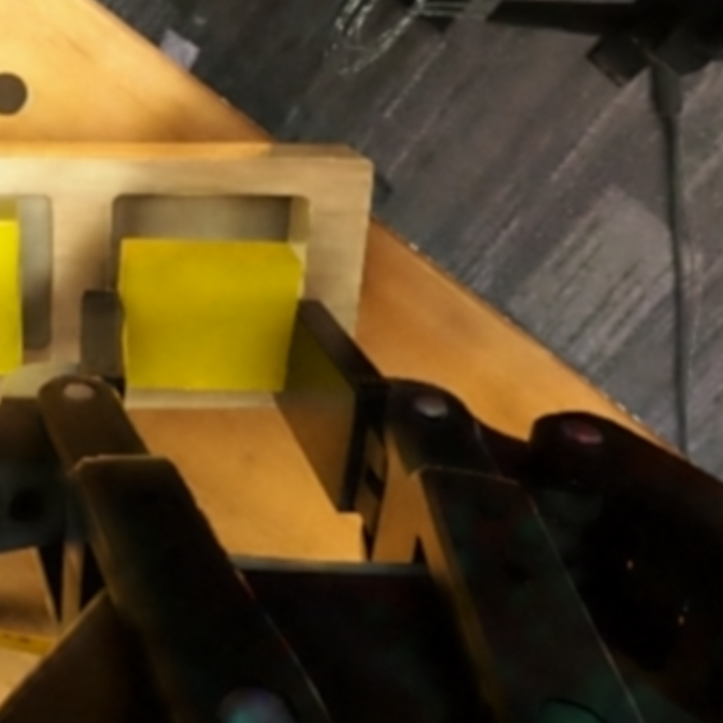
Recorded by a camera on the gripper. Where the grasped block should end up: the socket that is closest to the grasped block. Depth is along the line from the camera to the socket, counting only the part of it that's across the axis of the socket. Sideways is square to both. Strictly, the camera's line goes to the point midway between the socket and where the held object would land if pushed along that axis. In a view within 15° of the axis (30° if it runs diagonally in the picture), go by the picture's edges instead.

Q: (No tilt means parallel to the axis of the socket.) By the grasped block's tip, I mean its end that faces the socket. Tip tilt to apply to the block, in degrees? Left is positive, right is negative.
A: +3.4°
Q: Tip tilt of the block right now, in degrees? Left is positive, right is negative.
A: -3.4°
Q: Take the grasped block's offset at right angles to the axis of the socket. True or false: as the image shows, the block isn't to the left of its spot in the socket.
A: False
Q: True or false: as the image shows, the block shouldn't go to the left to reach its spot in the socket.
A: True
